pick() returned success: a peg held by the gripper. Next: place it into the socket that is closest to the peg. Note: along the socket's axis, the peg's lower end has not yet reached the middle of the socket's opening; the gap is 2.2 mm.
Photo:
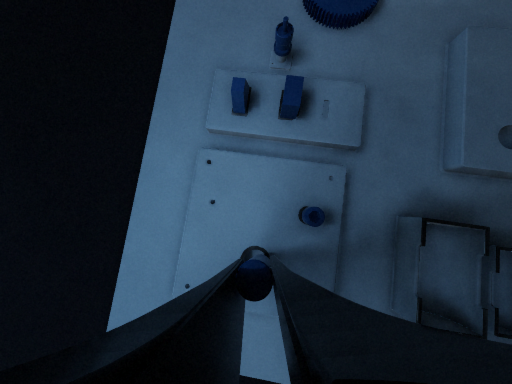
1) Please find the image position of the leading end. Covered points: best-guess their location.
[260, 266]
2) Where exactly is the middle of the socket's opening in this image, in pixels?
[255, 262]
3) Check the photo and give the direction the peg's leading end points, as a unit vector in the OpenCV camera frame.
[0.08, 0.30, 0.95]
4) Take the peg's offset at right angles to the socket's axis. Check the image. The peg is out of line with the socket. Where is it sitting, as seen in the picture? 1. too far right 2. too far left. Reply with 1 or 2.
1
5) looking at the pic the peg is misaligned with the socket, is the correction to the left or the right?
to the left
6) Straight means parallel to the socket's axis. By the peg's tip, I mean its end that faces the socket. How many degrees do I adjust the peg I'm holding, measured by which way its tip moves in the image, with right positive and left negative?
-3°
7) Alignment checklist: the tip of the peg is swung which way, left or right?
right
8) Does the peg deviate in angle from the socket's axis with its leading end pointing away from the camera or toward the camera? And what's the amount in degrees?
away, 12°
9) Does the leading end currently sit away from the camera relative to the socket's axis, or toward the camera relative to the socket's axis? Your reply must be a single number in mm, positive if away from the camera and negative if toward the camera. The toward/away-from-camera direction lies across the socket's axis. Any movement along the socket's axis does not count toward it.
2
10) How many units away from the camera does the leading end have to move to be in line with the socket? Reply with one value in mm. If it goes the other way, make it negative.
-2
